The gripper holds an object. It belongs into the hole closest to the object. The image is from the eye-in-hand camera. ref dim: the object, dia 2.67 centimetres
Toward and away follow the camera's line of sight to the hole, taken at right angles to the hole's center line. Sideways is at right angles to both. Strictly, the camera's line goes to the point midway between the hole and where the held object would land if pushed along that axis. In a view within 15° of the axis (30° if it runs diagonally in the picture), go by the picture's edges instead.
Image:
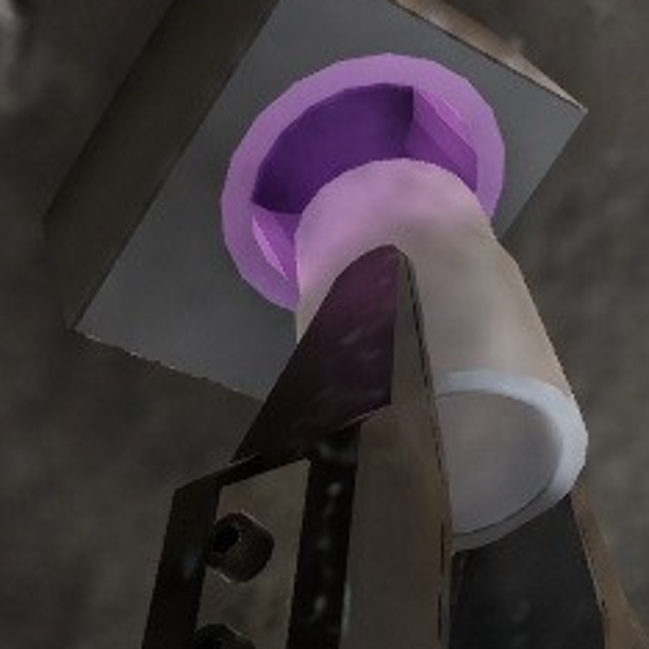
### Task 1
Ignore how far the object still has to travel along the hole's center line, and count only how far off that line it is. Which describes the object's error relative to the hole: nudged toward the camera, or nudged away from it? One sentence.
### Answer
It's nudged away from the camera.
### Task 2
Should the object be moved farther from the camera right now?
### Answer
No
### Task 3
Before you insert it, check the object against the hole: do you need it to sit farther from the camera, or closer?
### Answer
Closer
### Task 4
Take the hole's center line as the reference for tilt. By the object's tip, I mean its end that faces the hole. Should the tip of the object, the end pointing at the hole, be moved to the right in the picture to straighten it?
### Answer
No
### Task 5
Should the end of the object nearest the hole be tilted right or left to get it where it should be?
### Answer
left
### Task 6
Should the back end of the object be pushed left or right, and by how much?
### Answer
Right, 12°
